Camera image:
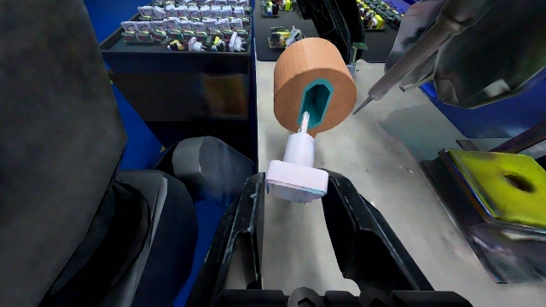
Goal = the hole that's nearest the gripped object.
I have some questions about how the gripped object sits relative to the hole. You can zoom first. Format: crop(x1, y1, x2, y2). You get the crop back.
crop(230, 20, 440, 230)
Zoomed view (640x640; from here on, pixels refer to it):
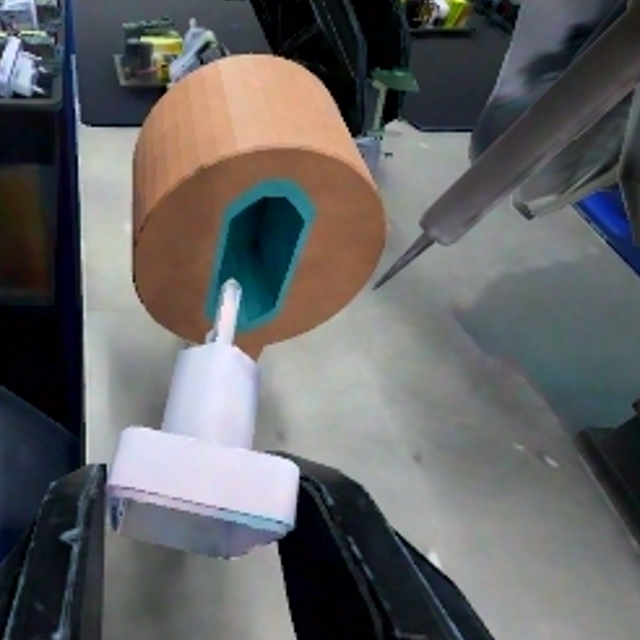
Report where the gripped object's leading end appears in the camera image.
[223, 308]
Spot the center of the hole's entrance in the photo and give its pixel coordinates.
[254, 267]
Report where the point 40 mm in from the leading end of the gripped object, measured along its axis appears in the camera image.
[190, 488]
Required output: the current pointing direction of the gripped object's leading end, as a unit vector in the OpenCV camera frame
[0.22, -0.90, 0.37]
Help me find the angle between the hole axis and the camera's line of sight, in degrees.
41 degrees
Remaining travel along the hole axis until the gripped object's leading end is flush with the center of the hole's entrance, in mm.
15 mm
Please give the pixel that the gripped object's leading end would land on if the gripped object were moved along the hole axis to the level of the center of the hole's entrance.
[216, 263]
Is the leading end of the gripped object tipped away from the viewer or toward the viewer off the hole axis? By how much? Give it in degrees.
Toward, 9 degrees
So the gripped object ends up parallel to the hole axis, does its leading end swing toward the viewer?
No
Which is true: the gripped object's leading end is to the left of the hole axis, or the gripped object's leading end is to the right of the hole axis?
Left
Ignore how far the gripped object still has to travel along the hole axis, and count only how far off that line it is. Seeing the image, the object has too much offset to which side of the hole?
The left
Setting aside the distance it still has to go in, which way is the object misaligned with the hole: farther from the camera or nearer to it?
Nearer
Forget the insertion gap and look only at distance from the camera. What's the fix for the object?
Move it away from the camera.
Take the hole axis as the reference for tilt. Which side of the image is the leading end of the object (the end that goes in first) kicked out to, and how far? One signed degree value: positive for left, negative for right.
-16°
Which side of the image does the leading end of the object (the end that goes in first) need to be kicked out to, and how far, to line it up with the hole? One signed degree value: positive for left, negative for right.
16°
